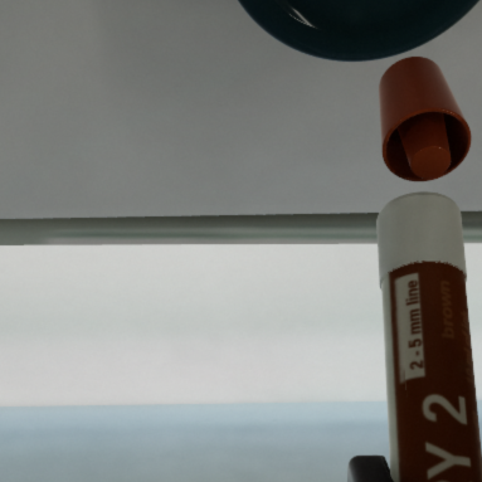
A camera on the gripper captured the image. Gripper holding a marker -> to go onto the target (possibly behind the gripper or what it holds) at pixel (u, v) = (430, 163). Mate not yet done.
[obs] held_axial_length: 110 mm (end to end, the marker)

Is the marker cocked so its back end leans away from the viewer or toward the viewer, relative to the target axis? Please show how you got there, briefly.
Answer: Leading end at (418, 214)
50 mm back along its center line: (435, 436)
If it were straight, that would be at (462, 405)
The difference has a component of 33.1 px away from the viewer
At about 3.0 px/mm, that's 33.1 / 3.0 = 11.0 mm
Its back end leans asin(11.0 / 50) = 13° that way, so its leading end points toward the viewer
=> away
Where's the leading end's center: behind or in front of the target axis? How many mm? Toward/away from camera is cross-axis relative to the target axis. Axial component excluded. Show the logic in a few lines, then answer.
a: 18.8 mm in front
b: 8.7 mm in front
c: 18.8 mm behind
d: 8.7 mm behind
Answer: Leading end at (418, 214), target at (430, 163)
Gap along the axis ≈ 4.7 mm
Pushed straight on, it lands at (414, 200)
Its miss has a component of 30.9 px away from the viewer
Scale that way ≈ 3.57 px/mm
Offset = 30.9 / 3.57 = 8.7 mm
=> d
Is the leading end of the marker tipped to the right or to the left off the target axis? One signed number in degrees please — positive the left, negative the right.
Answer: -7
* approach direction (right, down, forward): [-0.03, -0.77, 0.63]
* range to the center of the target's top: 18.0 cm
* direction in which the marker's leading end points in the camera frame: [0.02, -0.91, 0.42]
